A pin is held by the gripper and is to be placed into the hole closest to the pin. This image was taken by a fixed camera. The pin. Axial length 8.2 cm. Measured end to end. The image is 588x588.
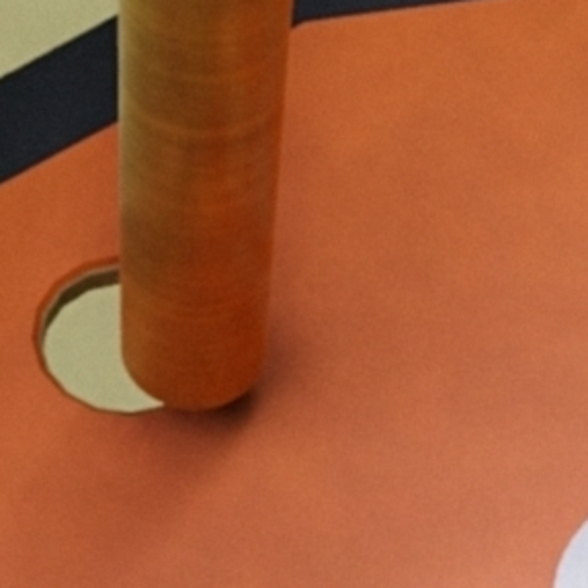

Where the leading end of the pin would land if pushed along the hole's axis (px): (191, 381)
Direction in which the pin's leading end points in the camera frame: [0.15, 0.53, 0.83]
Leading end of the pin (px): (192, 360)
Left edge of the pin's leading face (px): (120, 357)
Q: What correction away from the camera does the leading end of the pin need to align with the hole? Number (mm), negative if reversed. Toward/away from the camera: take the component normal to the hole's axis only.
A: 3.0
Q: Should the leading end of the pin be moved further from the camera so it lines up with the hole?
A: Yes
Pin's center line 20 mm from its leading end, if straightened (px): (202, 163)
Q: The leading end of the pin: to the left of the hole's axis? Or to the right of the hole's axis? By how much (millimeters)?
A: 3.8 mm right
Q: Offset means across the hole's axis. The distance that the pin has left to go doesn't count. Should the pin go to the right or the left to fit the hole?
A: It should go to the left.
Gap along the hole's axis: 2.4 mm
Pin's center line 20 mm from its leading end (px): (199, 162)
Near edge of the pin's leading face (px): (190, 422)
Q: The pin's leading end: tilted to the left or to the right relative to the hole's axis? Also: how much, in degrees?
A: 0.4 degrees right
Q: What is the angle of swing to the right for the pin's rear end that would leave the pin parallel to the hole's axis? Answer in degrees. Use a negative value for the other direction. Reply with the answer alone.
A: 0.4
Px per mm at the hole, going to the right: 17.6
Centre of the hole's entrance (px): (125, 333)
